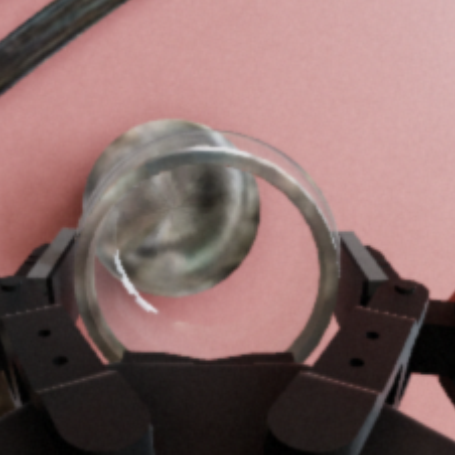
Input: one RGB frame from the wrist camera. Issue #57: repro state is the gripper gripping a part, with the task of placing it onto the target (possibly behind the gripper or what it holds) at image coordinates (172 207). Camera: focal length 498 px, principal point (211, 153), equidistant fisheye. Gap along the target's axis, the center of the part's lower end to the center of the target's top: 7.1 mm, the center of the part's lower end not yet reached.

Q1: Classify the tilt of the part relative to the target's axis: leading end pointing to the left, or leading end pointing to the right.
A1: Right
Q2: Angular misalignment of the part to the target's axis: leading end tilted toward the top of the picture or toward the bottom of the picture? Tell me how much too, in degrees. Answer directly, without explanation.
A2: 7 deg up
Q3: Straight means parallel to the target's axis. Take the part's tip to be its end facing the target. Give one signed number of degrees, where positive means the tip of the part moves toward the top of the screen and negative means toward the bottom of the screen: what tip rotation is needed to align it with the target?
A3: -7
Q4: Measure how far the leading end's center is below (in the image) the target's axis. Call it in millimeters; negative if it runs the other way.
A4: 11
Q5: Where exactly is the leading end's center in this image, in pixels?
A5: (208, 237)
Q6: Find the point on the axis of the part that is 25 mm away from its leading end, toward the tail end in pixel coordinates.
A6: (207, 252)
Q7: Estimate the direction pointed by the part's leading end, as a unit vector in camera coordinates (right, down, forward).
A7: [0.01, -0.02, 1.00]
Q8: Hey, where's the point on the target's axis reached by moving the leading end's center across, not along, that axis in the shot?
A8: (172, 208)
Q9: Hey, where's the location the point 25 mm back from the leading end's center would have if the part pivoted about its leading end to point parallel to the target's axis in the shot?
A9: (217, 243)
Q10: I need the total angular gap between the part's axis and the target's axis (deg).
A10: 10
